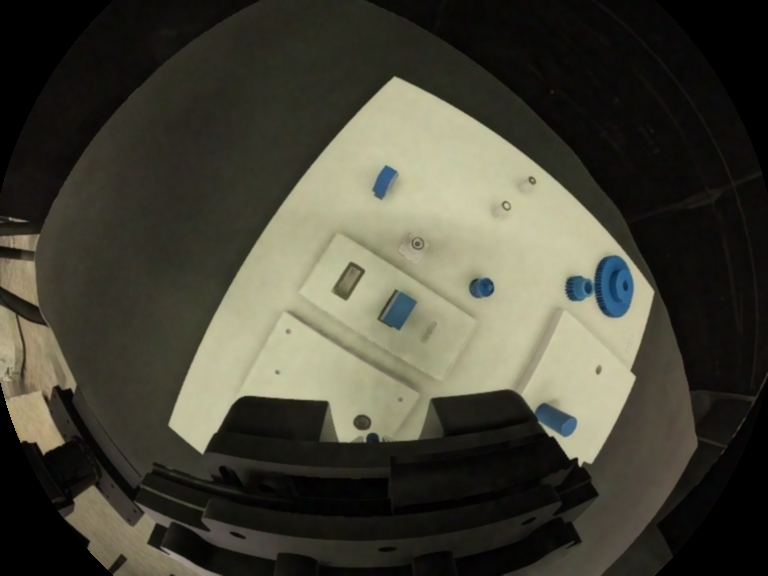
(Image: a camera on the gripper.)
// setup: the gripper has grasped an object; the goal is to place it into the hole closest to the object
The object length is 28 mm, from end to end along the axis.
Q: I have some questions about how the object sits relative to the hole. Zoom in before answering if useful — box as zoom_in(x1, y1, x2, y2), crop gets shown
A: zoom_in(320, 370, 420, 470)
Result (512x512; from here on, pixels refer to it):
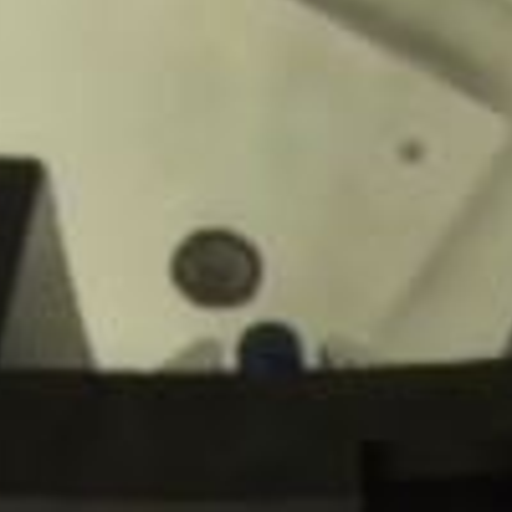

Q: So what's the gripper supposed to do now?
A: Move the object 6.3 mm left and 3.4 mm towards the camera. Then guide it straight in.
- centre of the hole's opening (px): (216, 270)
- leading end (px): (269, 347)
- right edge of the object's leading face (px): (302, 345)
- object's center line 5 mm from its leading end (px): (270, 364)
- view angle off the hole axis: 25°
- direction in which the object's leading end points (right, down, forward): [-0.07, 0.08, 0.99]
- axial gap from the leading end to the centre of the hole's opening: 17.7 mm
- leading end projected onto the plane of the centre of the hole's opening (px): (263, 289)
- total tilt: 2°
